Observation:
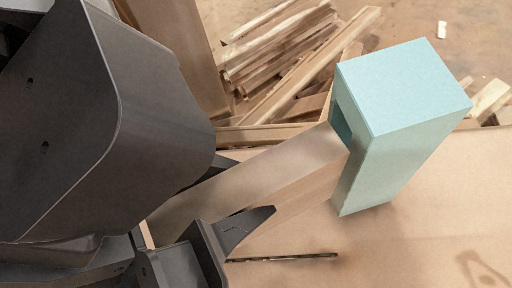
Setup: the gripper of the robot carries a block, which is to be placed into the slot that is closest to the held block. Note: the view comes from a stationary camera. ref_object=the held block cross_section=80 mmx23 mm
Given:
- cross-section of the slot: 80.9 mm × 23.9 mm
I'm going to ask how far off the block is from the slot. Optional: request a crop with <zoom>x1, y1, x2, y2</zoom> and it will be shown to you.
<zoom>190, 60, 390, 260</zoom>
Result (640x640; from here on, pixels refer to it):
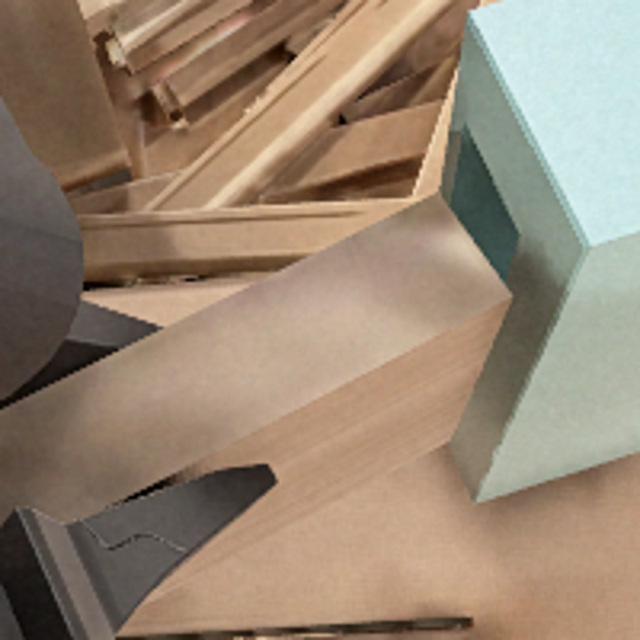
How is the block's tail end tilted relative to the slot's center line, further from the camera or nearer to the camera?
nearer
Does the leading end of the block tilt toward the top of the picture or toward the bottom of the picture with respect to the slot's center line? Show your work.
Leading end at [445, 333]
50 mm back along its center line: [228, 446]
If it were straight, that would be at [211, 407]
The difference has a component of 41.7 px toward the bottom of the picture
At about 5.05 px/mm, that's 41.7 / 5.05 = 8.3 mm
Its tail end leans asin(8.3 / 50) = 10° that way, so its leading end points toward the top of the picture
Answer: up
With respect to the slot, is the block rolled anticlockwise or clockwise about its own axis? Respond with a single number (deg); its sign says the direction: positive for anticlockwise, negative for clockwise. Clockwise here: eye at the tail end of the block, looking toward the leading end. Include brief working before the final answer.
Across its leading end, its midline runs from [415, 288] to [477, 380]
Matched to the slot, that would run from [415, 289] to [477, 380]
So it's rolled about 1° clockwise
Answer: -1
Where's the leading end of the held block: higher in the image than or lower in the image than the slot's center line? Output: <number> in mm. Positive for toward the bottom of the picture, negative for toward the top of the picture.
+9.5
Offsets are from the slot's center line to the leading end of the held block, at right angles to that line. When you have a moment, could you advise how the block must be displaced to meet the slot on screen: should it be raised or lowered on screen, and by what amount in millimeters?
Raised, 9.5 mm
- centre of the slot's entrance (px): [467, 277]
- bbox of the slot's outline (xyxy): [431, 121, 520, 395]
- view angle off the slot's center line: 76°
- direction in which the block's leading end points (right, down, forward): [0.89, -0.44, 0.14]
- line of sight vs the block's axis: 72°
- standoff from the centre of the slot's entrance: 8.0 mm
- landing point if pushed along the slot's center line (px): [482, 321]
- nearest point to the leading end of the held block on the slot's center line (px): [430, 289]
